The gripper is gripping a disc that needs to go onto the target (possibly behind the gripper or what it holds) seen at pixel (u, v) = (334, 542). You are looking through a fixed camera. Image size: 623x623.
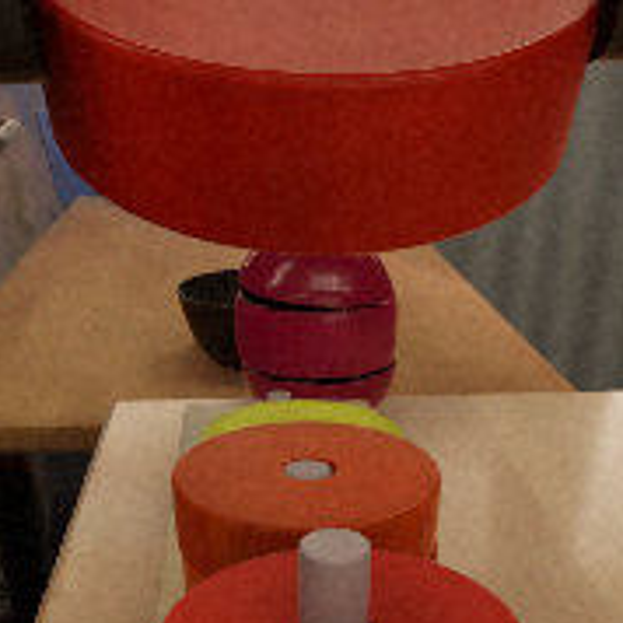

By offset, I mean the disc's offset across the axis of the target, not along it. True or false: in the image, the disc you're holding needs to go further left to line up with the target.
False

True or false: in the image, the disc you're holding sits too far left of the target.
True

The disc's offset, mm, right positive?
-2.0 mm

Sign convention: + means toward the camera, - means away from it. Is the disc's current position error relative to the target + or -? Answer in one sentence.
The error is -.

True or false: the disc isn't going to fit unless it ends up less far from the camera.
True

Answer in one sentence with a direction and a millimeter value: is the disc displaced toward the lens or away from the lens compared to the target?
It is displaced 1.8 mm away from the lens.

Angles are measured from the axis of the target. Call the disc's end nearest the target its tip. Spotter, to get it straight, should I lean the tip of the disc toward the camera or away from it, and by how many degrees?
Toward the camera, 22°

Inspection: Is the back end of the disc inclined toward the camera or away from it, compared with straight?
The back end is inclined 22° toward the camera.

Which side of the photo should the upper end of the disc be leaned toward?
The left.

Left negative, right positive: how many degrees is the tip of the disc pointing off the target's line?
-2°

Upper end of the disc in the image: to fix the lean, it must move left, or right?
left
